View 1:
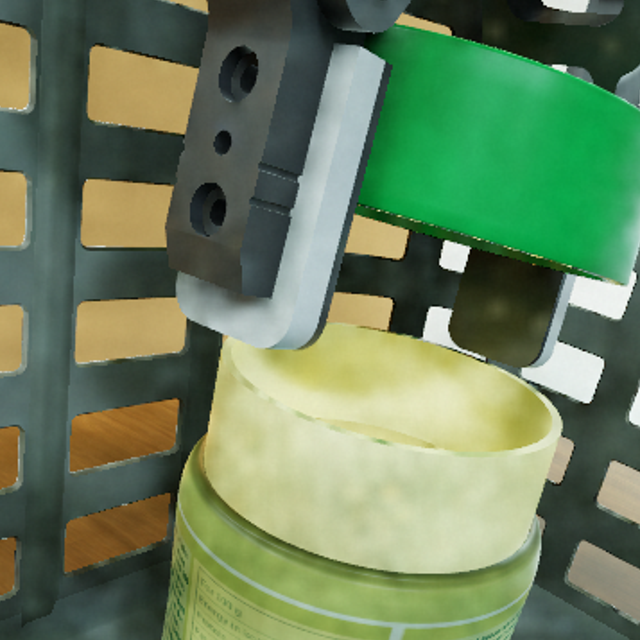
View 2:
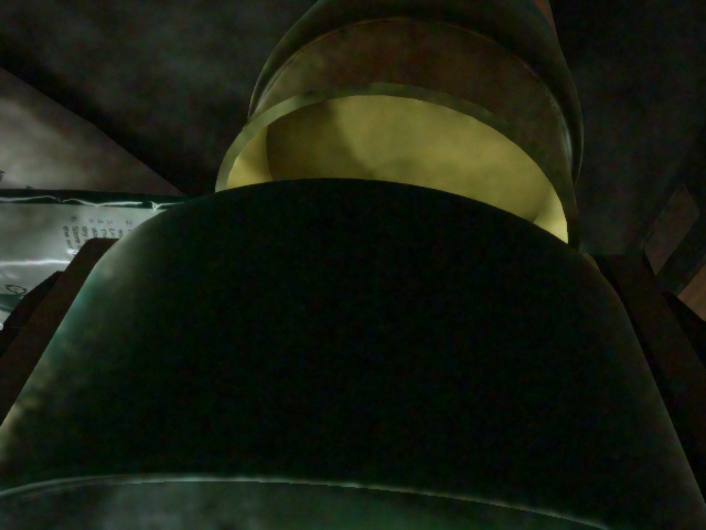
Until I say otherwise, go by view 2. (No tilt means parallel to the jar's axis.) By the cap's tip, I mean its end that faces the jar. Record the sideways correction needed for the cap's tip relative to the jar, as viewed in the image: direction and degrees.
Right, 8°

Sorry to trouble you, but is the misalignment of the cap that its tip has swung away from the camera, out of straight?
Yes

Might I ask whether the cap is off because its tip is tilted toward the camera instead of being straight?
No

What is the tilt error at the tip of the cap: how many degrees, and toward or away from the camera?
4° away from the camera
